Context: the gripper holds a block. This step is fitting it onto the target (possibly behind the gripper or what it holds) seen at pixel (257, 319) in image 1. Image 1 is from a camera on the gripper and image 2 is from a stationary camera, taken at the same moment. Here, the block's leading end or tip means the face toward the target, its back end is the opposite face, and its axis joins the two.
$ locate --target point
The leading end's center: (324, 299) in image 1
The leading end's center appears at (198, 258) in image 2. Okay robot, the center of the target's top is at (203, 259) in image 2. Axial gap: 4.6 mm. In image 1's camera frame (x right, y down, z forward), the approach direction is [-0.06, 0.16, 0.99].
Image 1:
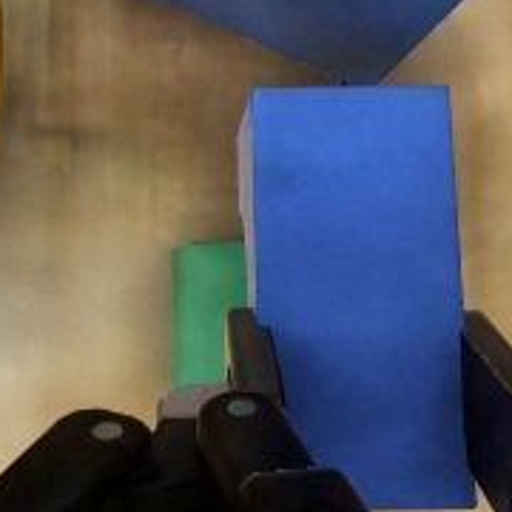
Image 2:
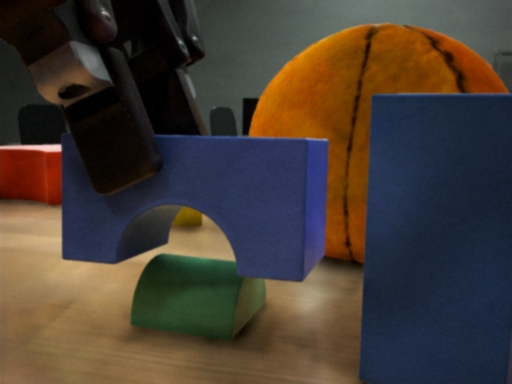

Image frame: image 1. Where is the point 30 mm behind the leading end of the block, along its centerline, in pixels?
(351, 292)

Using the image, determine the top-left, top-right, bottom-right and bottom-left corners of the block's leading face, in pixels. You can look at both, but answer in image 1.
(236, 134), (398, 131), (417, 474), (246, 476)

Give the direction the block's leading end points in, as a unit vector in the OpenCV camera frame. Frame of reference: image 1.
[0.00, 0.15, 0.99]

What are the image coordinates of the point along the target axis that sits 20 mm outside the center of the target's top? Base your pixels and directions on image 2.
(202, 202)

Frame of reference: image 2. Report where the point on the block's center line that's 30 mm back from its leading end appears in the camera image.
(199, 163)

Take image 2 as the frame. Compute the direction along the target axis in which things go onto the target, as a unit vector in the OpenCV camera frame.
[-0.01, 0.99, 0.15]

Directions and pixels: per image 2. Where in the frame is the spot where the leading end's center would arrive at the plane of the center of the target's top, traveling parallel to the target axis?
(198, 272)

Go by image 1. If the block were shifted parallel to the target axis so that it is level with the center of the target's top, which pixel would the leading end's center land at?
(319, 299)

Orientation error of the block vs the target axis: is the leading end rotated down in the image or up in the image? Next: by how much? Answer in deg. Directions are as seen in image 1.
0 degrees

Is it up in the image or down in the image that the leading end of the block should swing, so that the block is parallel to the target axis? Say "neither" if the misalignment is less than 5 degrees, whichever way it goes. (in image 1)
neither

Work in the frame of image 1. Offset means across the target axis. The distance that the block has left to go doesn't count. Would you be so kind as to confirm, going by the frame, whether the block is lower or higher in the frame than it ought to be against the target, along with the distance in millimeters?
Higher, 4 mm

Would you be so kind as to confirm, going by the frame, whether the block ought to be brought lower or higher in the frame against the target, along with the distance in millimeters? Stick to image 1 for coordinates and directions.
Lower, 4 mm

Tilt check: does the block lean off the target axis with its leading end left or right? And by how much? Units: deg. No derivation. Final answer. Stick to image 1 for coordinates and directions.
Right, 4 degrees

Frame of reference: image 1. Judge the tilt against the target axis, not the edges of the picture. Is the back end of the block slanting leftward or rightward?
It slants leftward.

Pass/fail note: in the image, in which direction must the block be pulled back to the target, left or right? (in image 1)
Left

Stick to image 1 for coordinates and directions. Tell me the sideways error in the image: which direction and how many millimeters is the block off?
Right, 14 mm

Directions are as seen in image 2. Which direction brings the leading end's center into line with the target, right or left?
Right
